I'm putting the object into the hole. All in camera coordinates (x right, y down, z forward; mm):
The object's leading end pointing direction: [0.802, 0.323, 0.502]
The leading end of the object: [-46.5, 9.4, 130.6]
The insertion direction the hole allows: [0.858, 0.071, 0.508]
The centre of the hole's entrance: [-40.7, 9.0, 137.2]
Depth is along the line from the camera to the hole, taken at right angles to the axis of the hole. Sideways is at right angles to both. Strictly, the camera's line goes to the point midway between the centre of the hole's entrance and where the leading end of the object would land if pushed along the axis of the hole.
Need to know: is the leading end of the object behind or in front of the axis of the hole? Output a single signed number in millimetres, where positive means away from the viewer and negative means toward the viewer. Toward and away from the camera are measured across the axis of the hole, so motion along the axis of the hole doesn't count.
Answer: -2.6
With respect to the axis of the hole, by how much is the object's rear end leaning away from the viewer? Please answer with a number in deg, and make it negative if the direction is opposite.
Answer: -2
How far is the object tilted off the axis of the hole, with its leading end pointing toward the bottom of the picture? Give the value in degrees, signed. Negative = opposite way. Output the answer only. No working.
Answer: 15
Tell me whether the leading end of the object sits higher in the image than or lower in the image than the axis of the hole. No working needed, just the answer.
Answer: lower
